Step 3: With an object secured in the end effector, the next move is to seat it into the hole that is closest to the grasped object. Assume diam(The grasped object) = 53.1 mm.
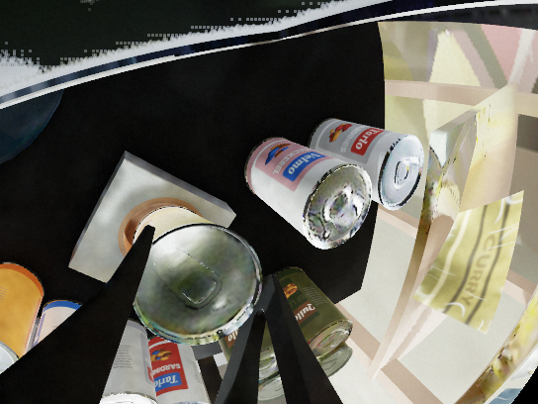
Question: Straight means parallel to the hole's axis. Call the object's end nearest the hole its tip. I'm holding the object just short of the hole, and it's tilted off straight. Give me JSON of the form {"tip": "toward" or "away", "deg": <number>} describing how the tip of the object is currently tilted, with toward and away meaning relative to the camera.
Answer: {"tip": "away", "deg": 19}
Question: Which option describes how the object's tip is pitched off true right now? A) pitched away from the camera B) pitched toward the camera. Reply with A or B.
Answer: A
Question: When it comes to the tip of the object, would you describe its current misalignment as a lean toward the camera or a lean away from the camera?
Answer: Away
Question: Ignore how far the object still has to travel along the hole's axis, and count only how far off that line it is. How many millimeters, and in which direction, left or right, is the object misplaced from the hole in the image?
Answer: 5 mm, right
